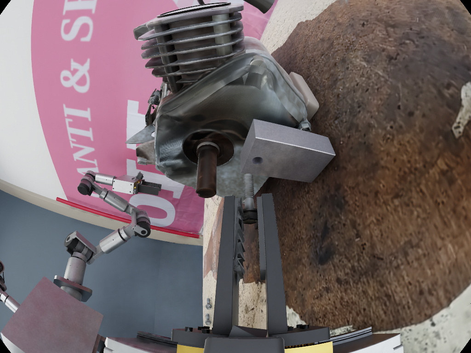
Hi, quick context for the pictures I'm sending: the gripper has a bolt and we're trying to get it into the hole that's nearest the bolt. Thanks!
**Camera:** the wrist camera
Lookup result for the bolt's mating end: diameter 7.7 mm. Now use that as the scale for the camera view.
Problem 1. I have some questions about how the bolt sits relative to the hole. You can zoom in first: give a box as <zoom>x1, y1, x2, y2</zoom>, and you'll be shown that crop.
<zoom>200, 140, 300, 240</zoom>
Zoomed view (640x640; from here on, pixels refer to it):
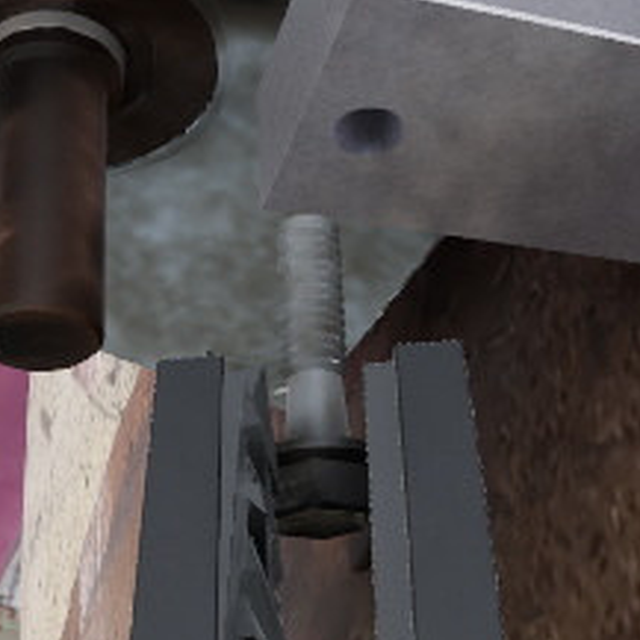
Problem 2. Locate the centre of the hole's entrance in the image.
[368, 132]
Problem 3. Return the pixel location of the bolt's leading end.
[307, 231]
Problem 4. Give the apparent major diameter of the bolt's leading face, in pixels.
64 px
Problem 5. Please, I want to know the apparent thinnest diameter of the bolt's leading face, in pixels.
34 px
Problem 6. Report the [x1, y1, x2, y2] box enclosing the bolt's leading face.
[275, 214, 339, 248]
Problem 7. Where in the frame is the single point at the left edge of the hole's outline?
[332, 134]
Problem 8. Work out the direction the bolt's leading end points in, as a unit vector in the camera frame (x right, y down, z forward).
[-0.01, -0.85, 0.53]
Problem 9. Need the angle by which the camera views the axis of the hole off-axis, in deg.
49.4°
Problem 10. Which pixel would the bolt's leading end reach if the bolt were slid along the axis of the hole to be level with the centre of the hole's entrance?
[302, 131]
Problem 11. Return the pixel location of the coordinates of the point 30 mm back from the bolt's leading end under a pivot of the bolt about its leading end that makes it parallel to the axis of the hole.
[318, 454]
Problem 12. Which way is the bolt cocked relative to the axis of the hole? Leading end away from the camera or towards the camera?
Towards
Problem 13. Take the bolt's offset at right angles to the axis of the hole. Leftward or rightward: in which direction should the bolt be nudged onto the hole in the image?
Rightward
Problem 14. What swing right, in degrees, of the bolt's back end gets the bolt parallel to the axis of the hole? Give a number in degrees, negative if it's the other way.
0.2
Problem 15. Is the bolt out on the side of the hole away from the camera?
No
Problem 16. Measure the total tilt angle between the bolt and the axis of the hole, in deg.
4.3°
